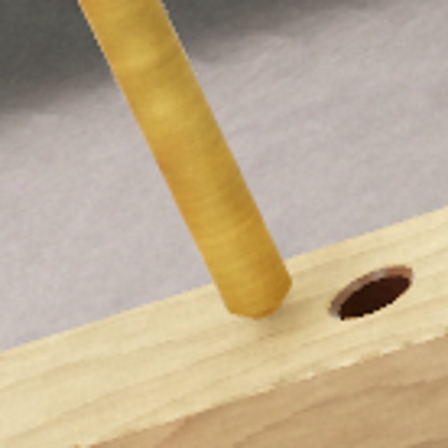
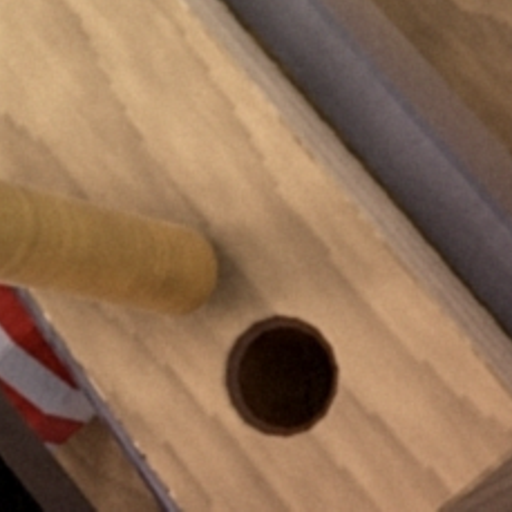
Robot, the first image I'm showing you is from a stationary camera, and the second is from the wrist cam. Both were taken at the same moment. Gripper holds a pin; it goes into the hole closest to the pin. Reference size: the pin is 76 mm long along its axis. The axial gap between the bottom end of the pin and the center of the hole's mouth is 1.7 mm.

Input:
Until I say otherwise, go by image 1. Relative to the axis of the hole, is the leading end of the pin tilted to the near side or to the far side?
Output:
Far side
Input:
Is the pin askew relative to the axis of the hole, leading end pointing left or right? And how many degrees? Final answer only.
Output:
Left, 1 degree
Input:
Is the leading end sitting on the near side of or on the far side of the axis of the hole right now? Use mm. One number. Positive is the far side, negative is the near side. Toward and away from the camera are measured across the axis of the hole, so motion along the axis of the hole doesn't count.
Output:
2.6
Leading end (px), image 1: [265, 307]
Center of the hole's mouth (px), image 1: [370, 291]
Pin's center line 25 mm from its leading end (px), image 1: [146, 58]
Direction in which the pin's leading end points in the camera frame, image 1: [0.41, 0.80, 0.45]
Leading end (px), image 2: [184, 273]
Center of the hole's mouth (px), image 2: [279, 375]
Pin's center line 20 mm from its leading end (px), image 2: [34, 238]
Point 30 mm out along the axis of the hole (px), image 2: [55, 304]
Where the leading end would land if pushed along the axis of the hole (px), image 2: [196, 277]
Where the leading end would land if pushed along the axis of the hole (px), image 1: [274, 324]
